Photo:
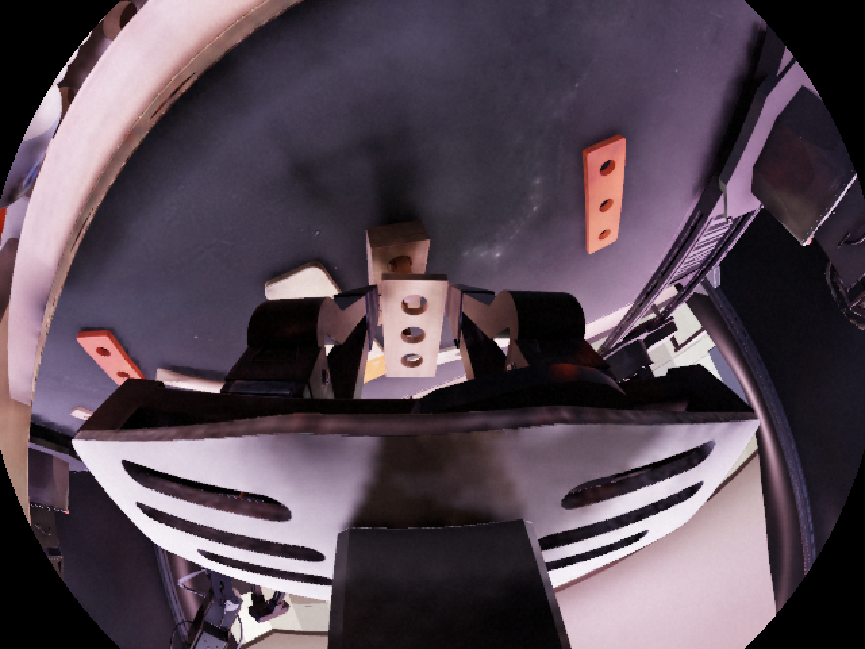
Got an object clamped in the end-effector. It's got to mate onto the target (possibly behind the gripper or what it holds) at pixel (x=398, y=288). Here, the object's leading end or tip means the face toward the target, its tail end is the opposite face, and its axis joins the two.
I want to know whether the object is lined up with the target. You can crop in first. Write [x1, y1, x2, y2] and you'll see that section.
[260, 150, 480, 370]
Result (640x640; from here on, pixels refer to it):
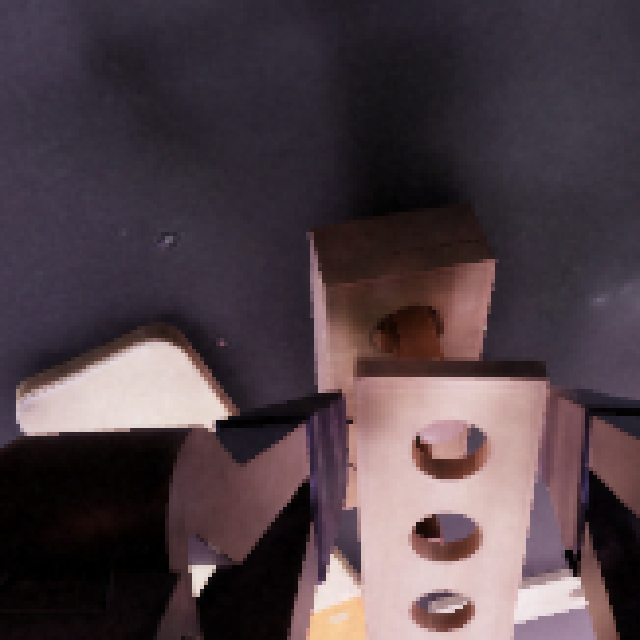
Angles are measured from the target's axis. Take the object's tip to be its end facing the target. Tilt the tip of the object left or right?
Left
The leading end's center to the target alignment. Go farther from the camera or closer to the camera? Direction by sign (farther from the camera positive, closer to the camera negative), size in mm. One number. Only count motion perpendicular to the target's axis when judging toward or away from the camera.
-0.5
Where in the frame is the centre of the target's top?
(403, 402)
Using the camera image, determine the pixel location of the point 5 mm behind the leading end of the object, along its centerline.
(443, 541)
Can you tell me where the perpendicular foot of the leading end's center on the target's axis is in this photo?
(442, 519)
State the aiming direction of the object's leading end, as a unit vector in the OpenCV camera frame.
[-0.08, -0.70, 0.71]
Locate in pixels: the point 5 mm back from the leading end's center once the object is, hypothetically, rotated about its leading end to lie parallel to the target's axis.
(451, 544)
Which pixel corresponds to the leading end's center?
(442, 520)
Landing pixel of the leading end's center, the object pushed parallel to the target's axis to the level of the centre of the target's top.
(404, 404)
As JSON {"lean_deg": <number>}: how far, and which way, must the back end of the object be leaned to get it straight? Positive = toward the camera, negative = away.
{"lean_deg": -18}
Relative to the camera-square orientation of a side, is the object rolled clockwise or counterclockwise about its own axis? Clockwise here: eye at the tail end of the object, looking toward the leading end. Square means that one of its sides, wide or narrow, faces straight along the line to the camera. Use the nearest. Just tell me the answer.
clockwise
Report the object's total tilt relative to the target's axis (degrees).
21
